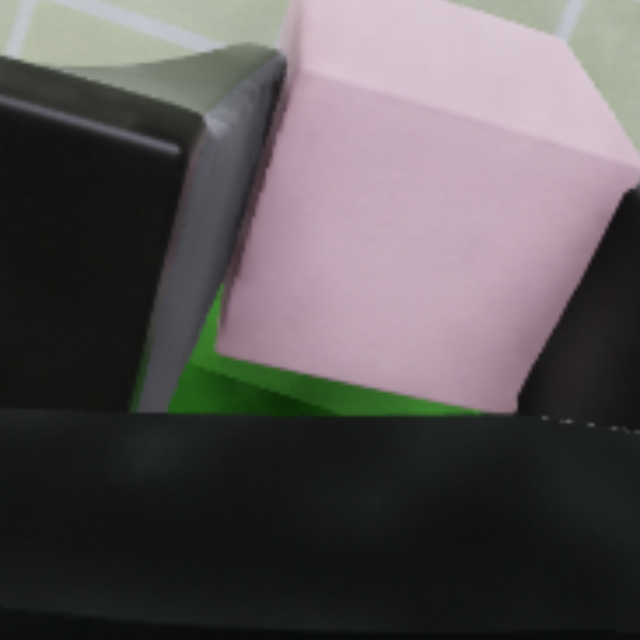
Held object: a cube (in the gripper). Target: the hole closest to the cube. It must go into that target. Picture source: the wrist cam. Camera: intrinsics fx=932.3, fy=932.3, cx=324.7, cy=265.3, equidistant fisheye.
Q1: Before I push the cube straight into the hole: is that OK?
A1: No. Swing the cube's rear end 15 degrees further from the camera, pivoting on its leading end. Roll it 5 degrees clockwise, as seen from its rear end. Shift the cube 3.5 mm to the left and 2.7 mm nearer to the camera. Then slide it straight in.
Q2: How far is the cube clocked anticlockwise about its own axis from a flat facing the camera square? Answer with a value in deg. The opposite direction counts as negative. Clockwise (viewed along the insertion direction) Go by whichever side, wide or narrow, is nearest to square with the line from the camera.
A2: 15
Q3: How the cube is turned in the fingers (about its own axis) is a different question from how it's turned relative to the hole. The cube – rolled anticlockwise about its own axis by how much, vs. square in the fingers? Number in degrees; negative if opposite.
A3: 6
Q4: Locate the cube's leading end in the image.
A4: [361, 297]
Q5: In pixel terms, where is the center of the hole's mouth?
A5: [267, 452]
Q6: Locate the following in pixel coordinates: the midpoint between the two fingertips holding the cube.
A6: [404, 180]
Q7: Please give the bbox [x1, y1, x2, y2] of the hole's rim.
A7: [109, 351, 405, 573]
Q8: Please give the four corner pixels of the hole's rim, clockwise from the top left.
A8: [156, 351], [384, 427], [405, 573], [109, 481]
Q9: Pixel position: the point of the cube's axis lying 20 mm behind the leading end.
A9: [414, 161]
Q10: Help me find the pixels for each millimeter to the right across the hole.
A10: 7.6
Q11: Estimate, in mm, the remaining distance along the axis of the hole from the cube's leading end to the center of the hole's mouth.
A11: 23.9 mm
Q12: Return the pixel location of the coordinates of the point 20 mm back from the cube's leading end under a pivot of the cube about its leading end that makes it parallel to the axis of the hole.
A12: [422, 150]
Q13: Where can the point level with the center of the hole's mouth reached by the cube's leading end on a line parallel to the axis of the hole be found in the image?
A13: [295, 453]
